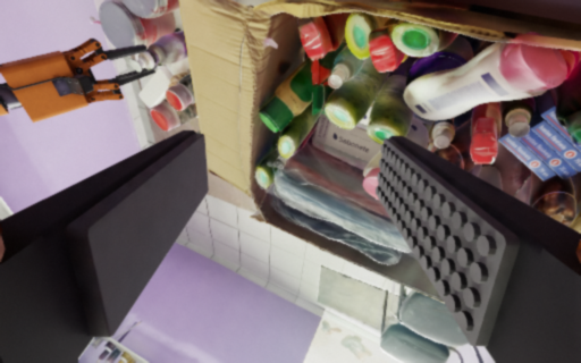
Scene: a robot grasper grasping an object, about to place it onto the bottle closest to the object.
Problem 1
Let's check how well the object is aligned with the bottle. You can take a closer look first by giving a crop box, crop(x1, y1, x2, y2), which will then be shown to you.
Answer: crop(80, 10, 200, 130)
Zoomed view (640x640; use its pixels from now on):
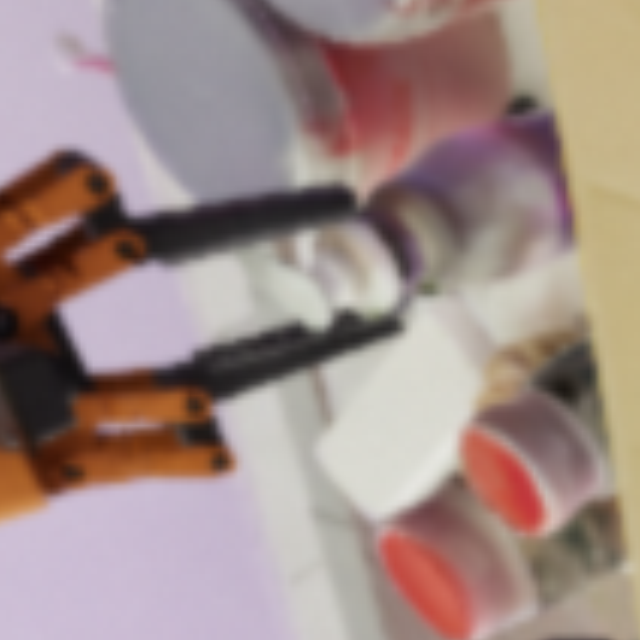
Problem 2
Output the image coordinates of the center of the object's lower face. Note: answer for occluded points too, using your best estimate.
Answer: (365, 262)
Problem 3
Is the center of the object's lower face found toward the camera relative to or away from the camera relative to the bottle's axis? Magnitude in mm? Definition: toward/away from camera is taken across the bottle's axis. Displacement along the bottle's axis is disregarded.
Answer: Can't tell exactly from this view: probably between 10.0 mm toward and 3.0 mm away. A closer look or another angle would help.
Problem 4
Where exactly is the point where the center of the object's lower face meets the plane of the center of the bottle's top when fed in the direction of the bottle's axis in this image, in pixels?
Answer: (383, 255)
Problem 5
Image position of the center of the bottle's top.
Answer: (383, 252)
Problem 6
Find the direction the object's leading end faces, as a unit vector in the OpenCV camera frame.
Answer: [0.48, -0.62, 0.63]
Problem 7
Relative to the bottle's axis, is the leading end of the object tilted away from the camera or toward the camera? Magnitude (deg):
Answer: toward, 4°
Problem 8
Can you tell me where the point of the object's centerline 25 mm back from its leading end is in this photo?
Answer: (307, 291)
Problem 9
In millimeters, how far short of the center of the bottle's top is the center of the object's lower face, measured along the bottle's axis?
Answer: Unclear at this size: about 0 to 52 mm. A closer look would settle it.
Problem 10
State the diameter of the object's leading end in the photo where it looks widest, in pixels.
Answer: 106 px
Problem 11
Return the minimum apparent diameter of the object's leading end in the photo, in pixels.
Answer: 53 px
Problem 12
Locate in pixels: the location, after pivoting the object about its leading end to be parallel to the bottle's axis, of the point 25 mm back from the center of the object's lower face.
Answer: (307, 285)
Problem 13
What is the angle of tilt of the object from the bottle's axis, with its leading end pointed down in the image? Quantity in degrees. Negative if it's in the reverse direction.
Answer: -3
